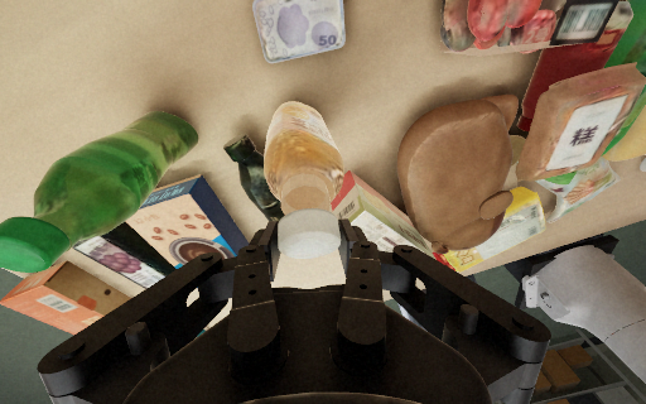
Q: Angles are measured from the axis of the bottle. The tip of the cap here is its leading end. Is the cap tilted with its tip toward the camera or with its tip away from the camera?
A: It's tilted 21° with its tip toward the camera.
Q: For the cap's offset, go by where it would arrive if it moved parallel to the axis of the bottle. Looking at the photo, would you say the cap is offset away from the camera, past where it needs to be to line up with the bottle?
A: Yes
